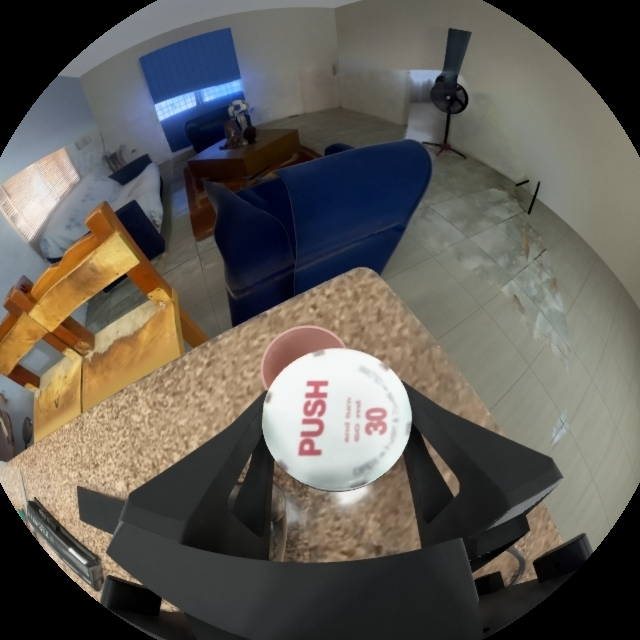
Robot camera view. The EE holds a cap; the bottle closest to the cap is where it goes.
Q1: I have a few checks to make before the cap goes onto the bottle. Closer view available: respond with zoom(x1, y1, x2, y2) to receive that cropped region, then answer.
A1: zoom(190, 270, 540, 620)
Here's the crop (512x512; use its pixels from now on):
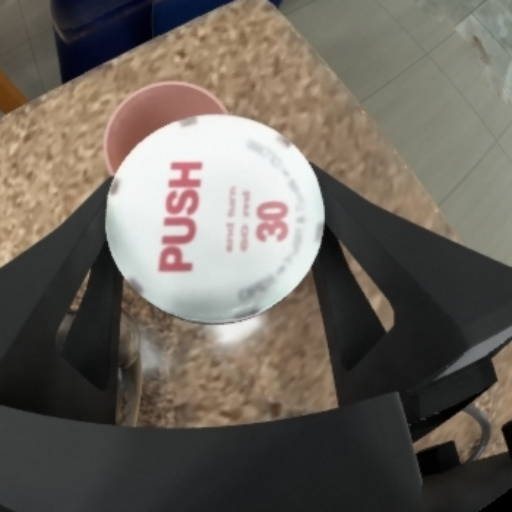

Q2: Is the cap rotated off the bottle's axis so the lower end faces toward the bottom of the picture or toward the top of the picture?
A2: Down

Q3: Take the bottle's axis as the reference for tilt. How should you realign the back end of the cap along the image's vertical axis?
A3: Tilt it down

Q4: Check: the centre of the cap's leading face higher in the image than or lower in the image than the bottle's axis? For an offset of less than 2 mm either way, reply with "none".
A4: Lower

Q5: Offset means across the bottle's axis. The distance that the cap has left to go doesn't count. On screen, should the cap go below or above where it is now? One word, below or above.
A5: above
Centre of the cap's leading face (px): (214, 222)
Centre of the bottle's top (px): (167, 139)
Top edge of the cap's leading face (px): (212, 131)
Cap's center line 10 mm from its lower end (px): (214, 213)
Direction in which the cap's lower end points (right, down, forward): [0.07, 0.60, 0.80]
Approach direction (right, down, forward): [0.08, 0.52, 0.85]
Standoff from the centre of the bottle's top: 19 mm
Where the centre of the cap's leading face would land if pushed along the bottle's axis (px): (216, 229)
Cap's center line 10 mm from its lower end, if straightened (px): (214, 217)
